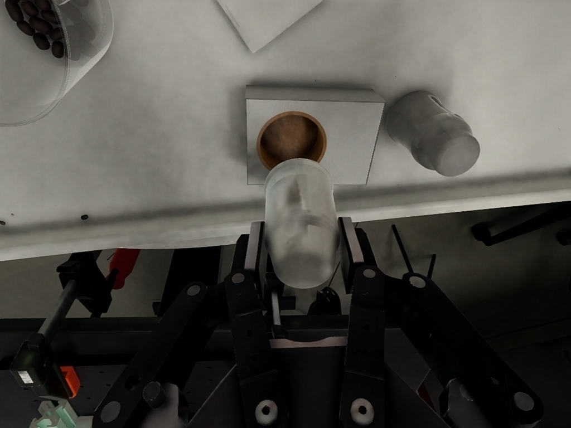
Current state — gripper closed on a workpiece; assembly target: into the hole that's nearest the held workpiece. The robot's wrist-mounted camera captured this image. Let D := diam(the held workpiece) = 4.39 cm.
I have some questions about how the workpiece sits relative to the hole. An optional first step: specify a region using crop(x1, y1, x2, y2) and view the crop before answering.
crop(150, 0, 430, 280)
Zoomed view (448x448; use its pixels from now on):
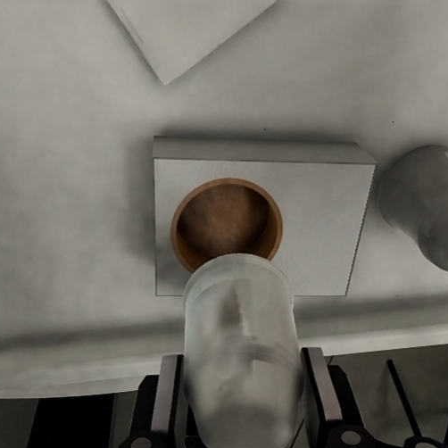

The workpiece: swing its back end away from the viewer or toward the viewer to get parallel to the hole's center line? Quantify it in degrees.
1 degree toward

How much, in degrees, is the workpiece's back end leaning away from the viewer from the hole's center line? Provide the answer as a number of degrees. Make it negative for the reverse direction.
1

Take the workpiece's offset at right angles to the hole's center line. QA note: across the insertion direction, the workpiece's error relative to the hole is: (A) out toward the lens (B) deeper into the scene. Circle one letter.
B

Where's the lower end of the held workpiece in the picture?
(237, 301)

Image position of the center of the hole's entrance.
(227, 234)

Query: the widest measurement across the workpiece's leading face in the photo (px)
110

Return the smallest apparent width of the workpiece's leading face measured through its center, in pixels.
91

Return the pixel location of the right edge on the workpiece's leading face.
(292, 290)

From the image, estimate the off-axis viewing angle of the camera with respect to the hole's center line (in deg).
25

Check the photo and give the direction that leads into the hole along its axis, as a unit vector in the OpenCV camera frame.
[-0.09, -0.60, 0.80]

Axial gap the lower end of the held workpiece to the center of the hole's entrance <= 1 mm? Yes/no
no

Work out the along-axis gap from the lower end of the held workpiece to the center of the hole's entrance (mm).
34

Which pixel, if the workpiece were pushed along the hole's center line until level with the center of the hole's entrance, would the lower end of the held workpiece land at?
(228, 261)

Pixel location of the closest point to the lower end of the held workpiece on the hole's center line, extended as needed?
(236, 271)
